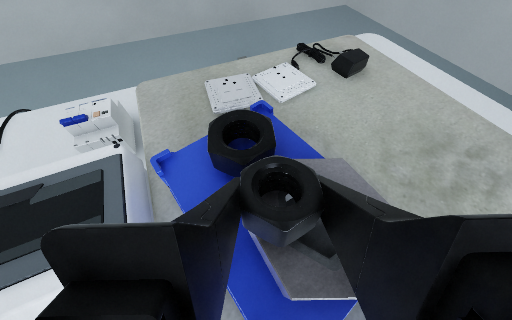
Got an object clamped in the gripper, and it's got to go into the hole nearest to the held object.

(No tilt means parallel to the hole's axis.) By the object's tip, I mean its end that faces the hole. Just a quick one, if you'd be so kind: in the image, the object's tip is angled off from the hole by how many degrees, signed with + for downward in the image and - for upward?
+9°
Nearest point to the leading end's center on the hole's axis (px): (324, 212)
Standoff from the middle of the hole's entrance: 3.6 mm
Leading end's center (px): (276, 209)
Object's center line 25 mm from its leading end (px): (280, 186)
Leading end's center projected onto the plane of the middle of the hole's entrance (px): (276, 211)
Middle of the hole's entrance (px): (322, 214)
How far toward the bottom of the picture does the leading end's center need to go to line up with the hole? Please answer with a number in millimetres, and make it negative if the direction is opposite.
2.3
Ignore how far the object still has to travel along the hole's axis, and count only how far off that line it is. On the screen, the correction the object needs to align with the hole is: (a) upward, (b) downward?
(b) downward
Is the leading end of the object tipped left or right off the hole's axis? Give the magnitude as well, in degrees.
Right, 1 deg
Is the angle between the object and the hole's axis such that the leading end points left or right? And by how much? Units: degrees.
Right, 1 deg
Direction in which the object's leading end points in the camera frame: [0.02, 0.67, 0.74]
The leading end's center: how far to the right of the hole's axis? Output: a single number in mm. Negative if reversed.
-29.4
